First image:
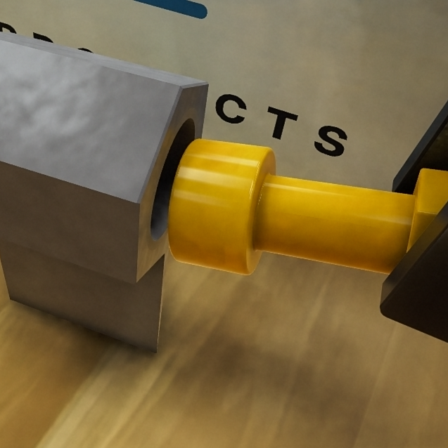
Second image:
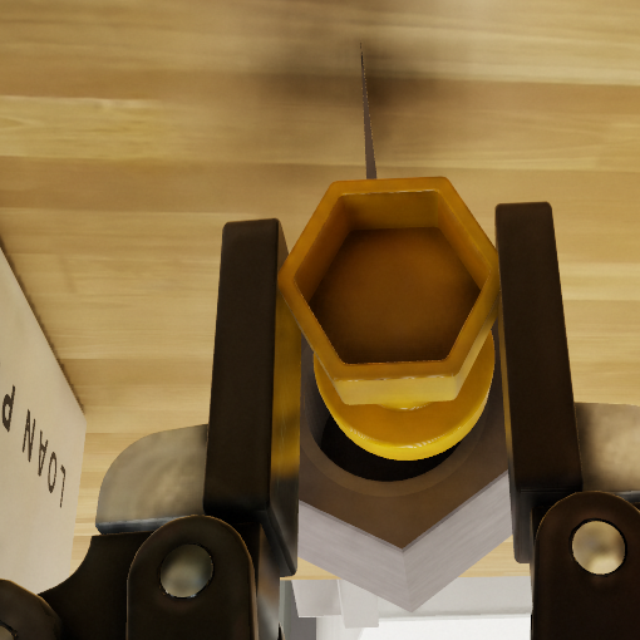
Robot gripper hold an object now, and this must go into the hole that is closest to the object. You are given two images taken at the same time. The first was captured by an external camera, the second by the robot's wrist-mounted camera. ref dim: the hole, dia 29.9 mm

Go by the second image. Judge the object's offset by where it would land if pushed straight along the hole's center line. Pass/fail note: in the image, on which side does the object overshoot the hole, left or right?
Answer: Right
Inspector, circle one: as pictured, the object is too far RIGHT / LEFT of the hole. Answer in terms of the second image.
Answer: Right
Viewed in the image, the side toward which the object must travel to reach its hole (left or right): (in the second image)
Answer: Left
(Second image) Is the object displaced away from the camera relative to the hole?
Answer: Yes
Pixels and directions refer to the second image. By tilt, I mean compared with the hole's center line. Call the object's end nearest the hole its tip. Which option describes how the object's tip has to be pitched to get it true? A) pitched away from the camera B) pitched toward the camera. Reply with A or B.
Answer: B
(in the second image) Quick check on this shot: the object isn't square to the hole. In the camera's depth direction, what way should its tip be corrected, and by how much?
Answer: Toward the camera, 10°
